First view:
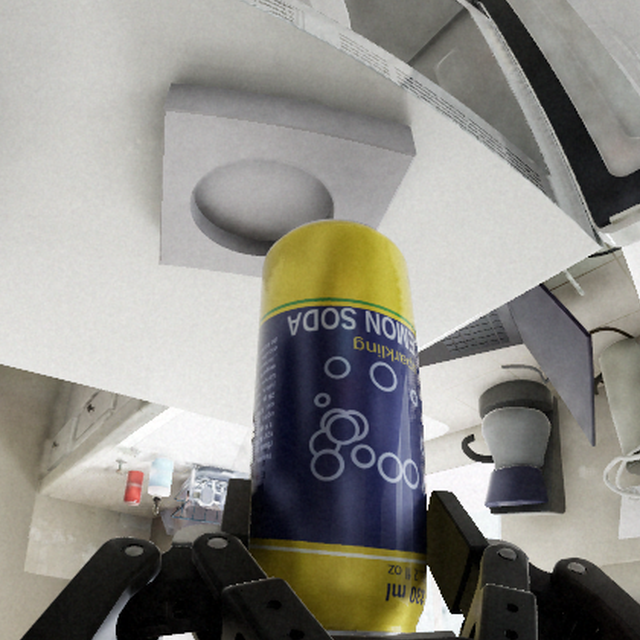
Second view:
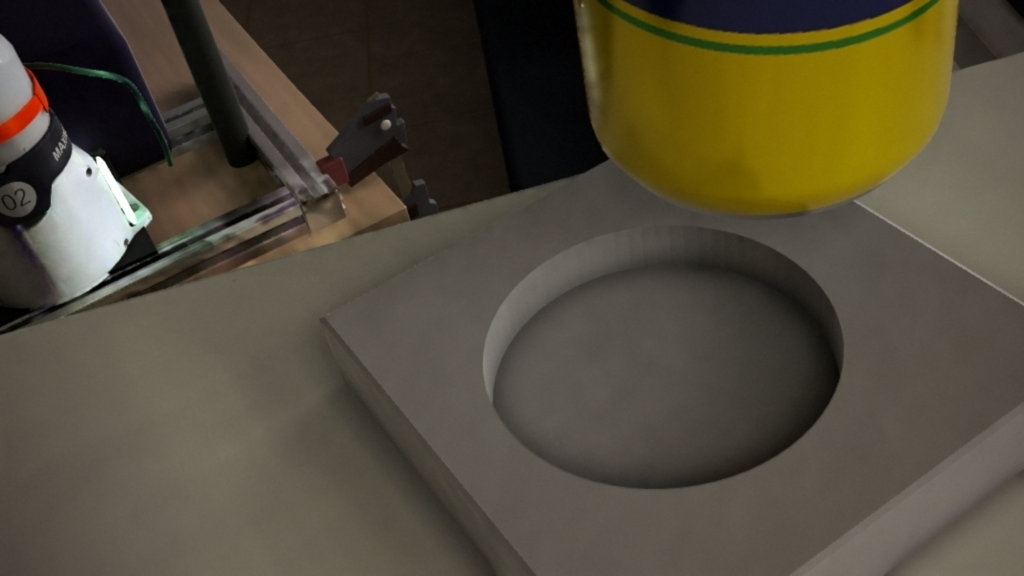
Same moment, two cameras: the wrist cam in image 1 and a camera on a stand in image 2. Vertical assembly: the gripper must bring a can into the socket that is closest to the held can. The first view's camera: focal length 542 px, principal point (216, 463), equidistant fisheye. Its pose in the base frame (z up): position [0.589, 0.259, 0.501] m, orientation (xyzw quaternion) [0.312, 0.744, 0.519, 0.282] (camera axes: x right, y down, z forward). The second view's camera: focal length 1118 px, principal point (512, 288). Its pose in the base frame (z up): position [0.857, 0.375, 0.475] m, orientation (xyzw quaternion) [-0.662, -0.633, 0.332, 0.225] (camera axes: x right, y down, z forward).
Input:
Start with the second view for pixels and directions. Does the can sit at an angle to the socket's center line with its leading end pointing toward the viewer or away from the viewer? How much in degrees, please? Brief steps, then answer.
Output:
If it were straight, the can would be seen about 54° from end-on
It's seen about 55° from end-on
Its tail end leans 55 - 54 = 1° away from the viewer, so its leading end points toward the viewer
Answer: toward, 1°

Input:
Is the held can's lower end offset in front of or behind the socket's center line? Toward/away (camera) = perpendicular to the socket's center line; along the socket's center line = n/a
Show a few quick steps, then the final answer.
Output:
The second view: leading end at (763, 129), socket at (658, 342)
The first view: leading end at (334, 260), socket at (261, 211)
Let g be the gap along the axis, d the offset away from the second view's camera, and s the offset to the right in the second view
s ≈ 19.8 mm
In the second view it looks 35.0 mm out along the axis: 0.69 g + 0.73 d - 0.05 s = 35.0
In the first view it looks 17.4 mm out along the axis: 0.71 g - 0.49 d + 0.5 s = 17.4
Solving: g = 27.0 mm, d = 23.8 mm
Answer: behind

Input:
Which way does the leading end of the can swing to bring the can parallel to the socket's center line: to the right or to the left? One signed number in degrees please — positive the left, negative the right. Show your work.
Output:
Leading end at (763, 129)
20 mm back along its center line: (761, 27)
If it were straight, that would be at (762, 28)
The difference has a component of 1.4 px to the left
At about 6.37 px/mm, that's 1.4 / 6.37 = 0.2 mm
Its tail end leans asin(0.2 / 20) = 1° that way, so its leading end points to the right
Answer: 1
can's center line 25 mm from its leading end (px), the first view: (336, 309)
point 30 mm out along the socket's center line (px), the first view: (258, 262)
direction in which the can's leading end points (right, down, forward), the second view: [0.16, 0.73, 0.66]
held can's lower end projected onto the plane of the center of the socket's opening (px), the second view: (763, 245)
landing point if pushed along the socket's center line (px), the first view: (333, 214)

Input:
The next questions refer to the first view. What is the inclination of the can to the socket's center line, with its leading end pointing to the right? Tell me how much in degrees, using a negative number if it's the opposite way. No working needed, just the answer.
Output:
-1
